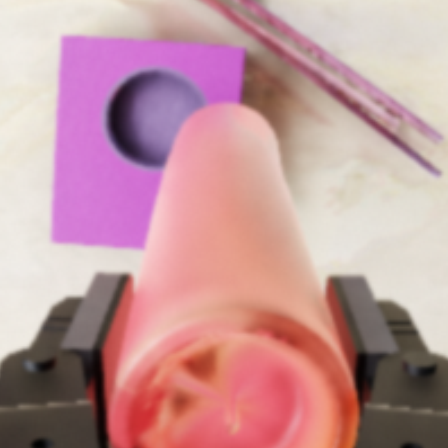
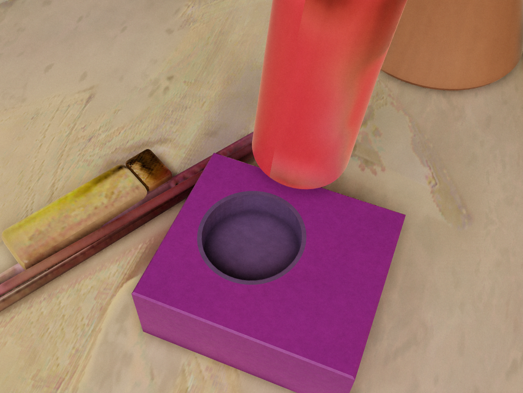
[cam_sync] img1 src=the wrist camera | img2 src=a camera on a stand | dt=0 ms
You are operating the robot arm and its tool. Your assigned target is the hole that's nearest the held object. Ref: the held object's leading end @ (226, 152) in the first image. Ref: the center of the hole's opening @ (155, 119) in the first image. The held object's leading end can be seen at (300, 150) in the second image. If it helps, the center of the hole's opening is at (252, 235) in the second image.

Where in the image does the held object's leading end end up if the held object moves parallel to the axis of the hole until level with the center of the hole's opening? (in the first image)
(225, 145)
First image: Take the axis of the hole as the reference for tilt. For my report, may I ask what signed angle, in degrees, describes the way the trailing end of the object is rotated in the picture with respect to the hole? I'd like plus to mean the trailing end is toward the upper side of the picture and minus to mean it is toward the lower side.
-5°
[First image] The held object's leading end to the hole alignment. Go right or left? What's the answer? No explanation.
Left
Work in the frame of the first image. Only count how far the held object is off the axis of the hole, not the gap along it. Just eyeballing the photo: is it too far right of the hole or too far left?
It's too far right.
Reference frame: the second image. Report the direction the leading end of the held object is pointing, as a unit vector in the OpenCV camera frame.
[-0.11, 0.56, 0.82]
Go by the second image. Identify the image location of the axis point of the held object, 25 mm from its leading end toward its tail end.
(312, 103)
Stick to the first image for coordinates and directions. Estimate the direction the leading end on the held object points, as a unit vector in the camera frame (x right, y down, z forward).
[0.00, -0.30, 0.95]
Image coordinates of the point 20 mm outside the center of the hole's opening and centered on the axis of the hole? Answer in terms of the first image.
(152, 123)
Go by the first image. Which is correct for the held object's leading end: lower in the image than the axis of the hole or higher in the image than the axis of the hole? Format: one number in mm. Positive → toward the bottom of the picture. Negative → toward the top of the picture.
10
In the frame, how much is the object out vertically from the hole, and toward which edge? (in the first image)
10 mm, toward the bottom edge
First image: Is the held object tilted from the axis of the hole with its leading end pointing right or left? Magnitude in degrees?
0°
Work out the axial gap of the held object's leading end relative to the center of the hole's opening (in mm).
24 mm
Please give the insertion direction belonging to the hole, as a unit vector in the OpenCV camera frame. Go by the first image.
[0.00, -0.22, 0.98]
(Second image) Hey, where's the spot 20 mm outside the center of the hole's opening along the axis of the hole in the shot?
(253, 204)
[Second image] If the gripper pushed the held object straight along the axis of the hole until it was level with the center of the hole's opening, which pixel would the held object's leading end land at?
(296, 188)
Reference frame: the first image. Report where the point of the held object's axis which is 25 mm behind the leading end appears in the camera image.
(227, 167)
